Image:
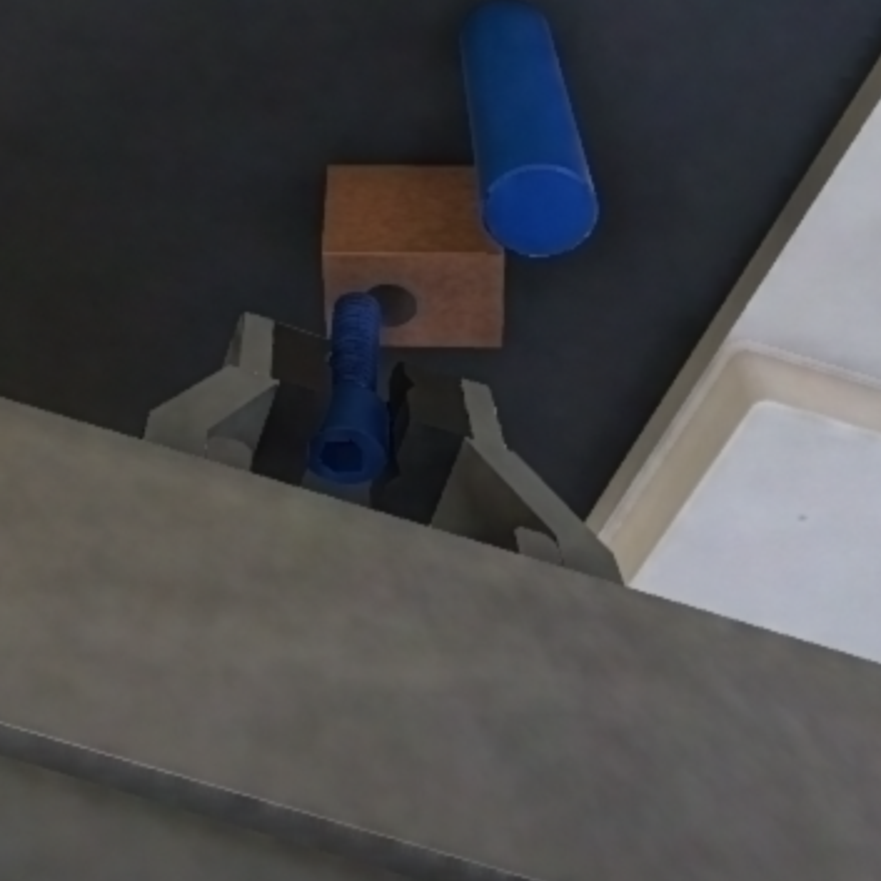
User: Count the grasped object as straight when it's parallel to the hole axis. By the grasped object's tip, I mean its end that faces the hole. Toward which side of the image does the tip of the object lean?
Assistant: Right

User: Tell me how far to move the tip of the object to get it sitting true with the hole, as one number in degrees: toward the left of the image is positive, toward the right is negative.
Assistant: 2°

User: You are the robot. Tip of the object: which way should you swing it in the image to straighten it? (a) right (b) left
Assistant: b

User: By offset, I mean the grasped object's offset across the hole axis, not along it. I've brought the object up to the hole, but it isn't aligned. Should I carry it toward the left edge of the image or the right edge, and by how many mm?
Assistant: The right edge, 5 mm

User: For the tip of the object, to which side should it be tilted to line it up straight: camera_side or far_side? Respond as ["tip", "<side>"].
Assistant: ["tip", "far_side"]

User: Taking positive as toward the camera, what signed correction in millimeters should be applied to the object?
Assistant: -5 mm
